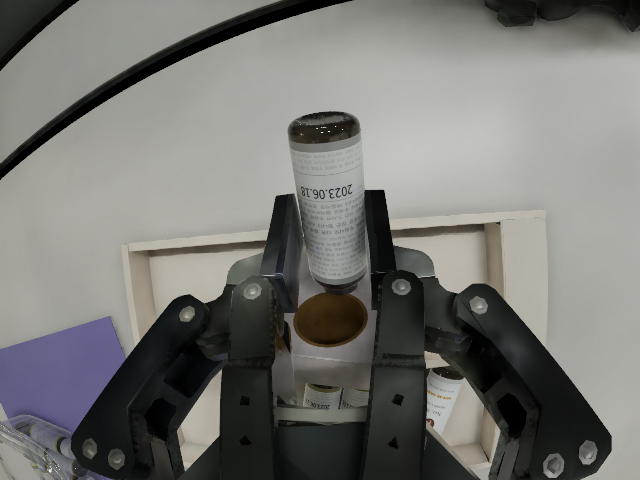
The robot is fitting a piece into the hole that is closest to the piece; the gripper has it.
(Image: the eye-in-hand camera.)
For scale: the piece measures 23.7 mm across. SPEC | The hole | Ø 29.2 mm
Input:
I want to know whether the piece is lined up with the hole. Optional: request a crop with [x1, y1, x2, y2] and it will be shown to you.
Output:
[130, 80, 470, 420]
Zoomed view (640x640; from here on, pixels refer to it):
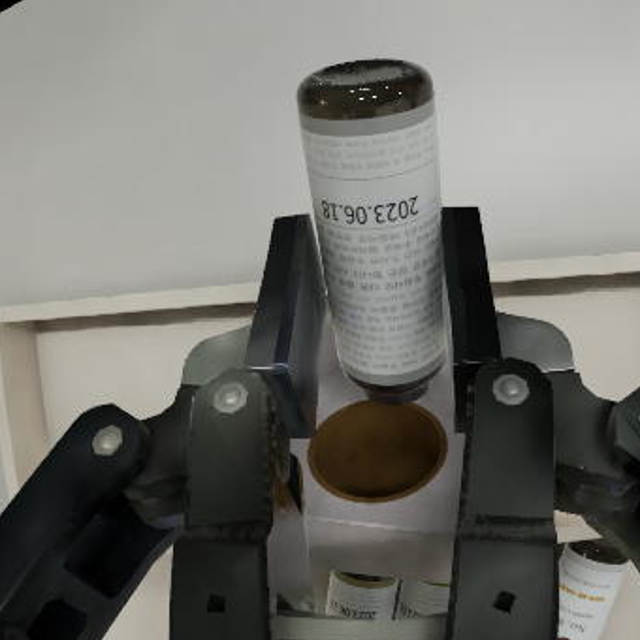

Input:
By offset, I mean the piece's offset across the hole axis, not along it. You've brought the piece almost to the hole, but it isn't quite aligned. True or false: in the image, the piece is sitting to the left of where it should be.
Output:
False

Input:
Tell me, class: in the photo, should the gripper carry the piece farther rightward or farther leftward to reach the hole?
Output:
It should carry it farther leftward.

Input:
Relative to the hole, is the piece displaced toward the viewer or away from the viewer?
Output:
Away from the viewer
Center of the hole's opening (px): (376, 447)
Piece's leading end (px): (395, 380)
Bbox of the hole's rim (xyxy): [313, 402, 440, 497]
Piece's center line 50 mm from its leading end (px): (373, 173)
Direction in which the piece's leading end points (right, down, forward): [0.11, 0.82, 0.57]
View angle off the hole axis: 42°
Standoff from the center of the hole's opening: 12 mm
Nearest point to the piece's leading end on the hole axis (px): (370, 409)
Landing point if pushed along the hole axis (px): (400, 417)
